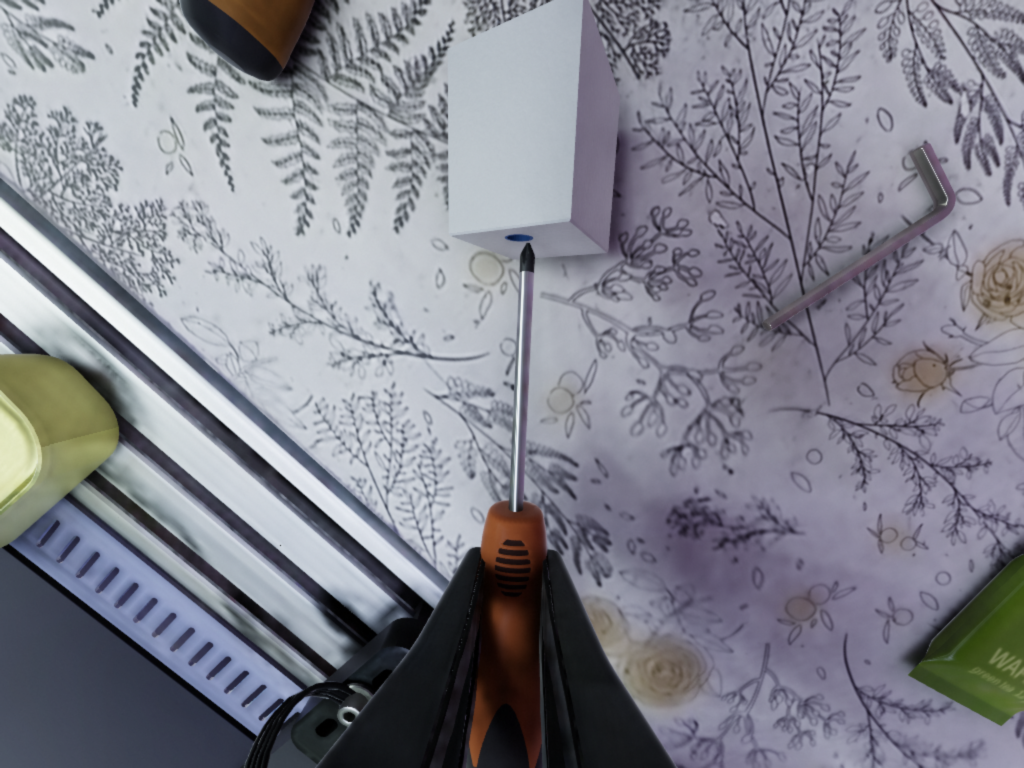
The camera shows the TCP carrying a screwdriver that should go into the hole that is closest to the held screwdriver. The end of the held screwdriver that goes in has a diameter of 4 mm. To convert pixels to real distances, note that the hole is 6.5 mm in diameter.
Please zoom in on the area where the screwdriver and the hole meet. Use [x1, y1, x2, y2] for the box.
[460, 190, 610, 340]
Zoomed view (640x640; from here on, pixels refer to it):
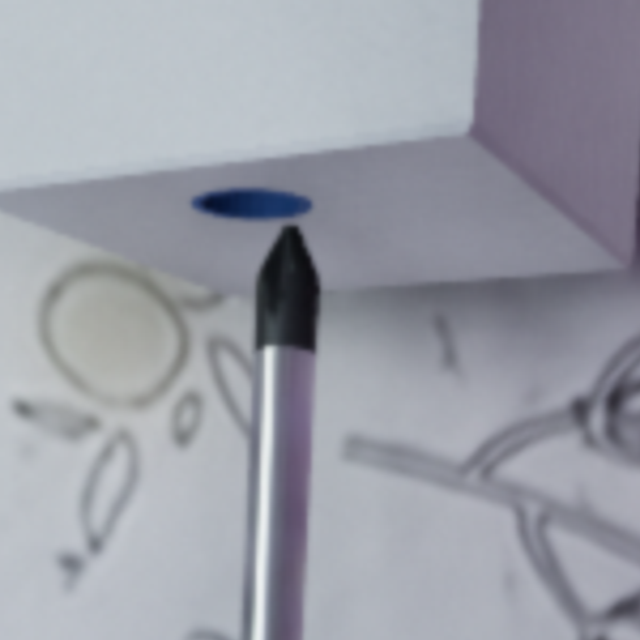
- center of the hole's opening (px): (251, 205)
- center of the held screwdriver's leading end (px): (290, 227)
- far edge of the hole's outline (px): (251, 217)
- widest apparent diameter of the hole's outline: 100 px
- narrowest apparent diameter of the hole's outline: 25 px
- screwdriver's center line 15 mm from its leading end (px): (278, 473)
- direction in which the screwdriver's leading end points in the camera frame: [0.05, -1.00, -0.06]
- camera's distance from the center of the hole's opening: 10.0 cm
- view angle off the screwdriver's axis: 70 degrees
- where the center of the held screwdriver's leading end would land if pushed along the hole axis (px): (292, 188)
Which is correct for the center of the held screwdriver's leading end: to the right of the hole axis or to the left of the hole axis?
right
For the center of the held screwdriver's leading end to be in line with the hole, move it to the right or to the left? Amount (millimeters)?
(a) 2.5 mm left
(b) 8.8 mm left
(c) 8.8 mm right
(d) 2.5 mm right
a
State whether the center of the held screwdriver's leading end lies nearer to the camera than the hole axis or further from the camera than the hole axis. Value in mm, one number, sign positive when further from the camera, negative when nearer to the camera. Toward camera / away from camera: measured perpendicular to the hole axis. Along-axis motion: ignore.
-4.2
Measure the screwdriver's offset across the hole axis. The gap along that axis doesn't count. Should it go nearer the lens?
No
